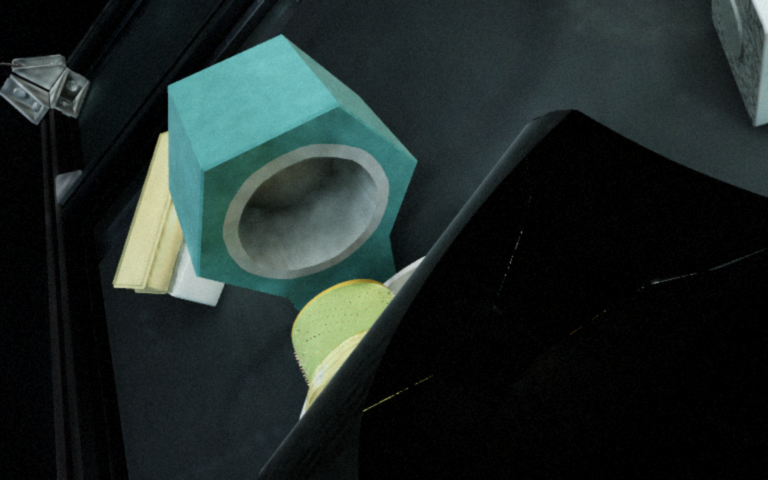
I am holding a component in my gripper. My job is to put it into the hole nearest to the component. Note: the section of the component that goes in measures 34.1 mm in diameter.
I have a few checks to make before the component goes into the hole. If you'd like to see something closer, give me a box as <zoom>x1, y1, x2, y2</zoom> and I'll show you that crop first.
<zoom>130, 20, 480, 370</zoom>
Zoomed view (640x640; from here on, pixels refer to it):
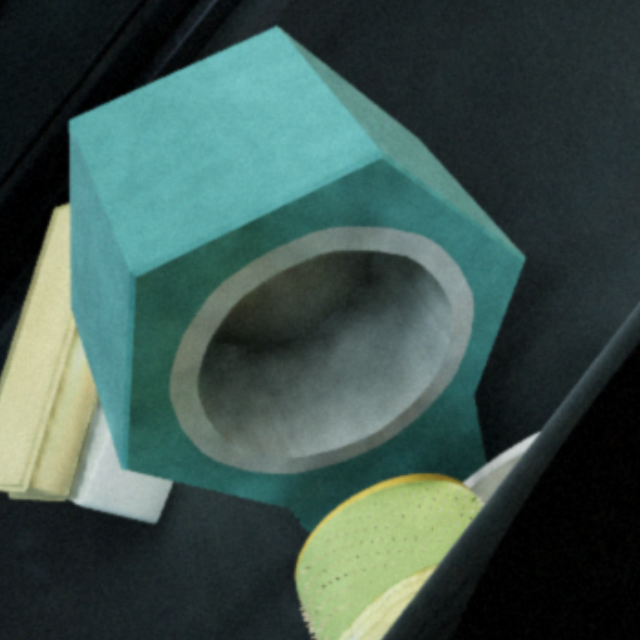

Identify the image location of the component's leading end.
(389, 545)

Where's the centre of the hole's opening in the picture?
(333, 362)

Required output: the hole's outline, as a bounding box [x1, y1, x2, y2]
[198, 250, 451, 456]

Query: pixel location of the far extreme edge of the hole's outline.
(371, 435)

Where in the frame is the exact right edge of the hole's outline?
(449, 299)

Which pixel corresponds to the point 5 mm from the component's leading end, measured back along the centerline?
(405, 575)

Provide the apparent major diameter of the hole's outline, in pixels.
268

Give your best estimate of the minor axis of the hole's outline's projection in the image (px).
186

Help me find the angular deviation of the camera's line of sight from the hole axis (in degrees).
47

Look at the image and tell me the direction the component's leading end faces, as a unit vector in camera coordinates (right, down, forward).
[-0.44, -0.61, 0.66]

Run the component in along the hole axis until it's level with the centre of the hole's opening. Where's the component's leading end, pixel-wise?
(326, 428)

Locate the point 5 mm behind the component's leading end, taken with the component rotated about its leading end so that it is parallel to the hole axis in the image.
(406, 576)

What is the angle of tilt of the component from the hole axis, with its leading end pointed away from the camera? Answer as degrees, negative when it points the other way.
5

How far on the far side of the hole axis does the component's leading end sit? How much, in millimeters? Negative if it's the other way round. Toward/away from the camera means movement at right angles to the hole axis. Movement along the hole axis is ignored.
11.1

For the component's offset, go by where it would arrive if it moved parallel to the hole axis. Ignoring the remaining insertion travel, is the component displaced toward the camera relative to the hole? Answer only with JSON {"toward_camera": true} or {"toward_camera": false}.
{"toward_camera": false}
